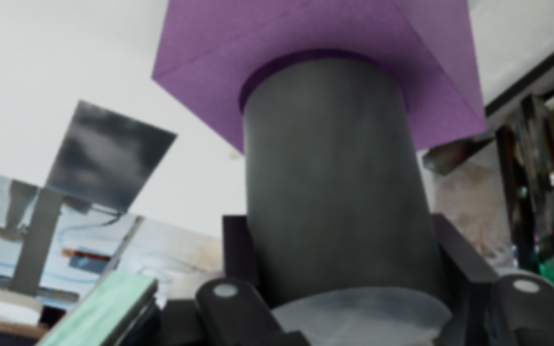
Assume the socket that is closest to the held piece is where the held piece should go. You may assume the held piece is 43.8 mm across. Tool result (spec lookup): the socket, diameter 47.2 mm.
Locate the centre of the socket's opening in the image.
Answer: (322, 107)
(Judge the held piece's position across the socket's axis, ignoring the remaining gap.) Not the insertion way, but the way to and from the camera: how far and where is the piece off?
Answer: 2.8 mm too close to the camera
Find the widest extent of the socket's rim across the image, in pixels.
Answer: 170
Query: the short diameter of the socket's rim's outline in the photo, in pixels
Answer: 106
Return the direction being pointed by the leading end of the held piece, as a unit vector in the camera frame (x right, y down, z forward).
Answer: [-0.01, -0.81, 0.58]
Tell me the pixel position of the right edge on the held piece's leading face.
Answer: (401, 104)
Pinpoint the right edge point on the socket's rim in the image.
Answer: (409, 108)
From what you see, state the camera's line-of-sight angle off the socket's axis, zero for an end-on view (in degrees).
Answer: 51
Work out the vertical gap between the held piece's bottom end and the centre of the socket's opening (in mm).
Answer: 3.4
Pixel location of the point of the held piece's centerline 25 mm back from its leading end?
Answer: (332, 186)
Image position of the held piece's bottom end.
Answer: (321, 110)
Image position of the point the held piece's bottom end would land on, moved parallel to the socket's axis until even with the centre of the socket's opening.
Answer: (322, 101)
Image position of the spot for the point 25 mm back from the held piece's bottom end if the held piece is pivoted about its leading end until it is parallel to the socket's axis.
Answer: (319, 186)
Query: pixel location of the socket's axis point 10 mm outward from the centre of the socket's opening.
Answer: (321, 135)
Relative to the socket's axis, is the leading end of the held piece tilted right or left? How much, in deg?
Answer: 7° left
